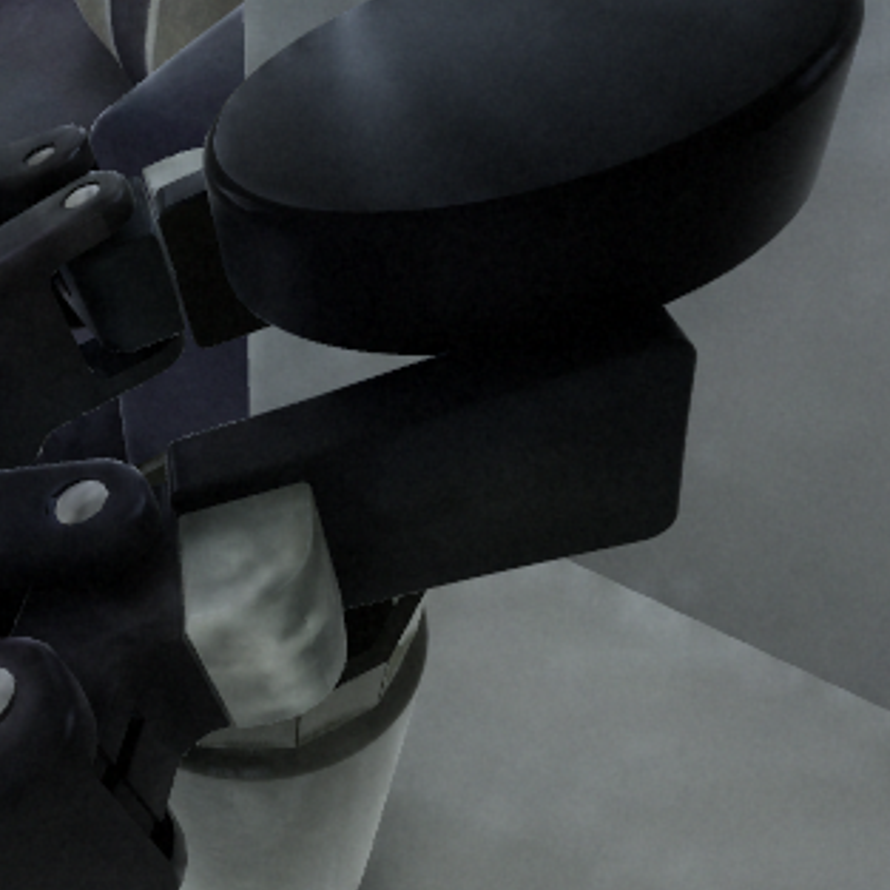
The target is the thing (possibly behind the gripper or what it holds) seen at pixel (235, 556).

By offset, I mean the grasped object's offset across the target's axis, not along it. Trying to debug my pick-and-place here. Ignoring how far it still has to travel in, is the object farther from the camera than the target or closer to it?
Farther

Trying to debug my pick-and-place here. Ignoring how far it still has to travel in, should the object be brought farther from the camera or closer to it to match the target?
Closer

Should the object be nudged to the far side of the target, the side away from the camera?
No

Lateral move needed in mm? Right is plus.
-19.3 mm

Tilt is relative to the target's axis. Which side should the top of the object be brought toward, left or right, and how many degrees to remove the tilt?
Right, 9.2°

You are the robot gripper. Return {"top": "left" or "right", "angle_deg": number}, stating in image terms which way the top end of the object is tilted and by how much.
{"top": "left", "angle_deg": 9.2}

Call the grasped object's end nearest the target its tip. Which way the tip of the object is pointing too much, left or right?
It points too much to the right.

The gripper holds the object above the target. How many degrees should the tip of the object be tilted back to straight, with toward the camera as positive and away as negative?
-2.4°

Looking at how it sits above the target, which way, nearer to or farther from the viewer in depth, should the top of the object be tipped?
Toward the viewer
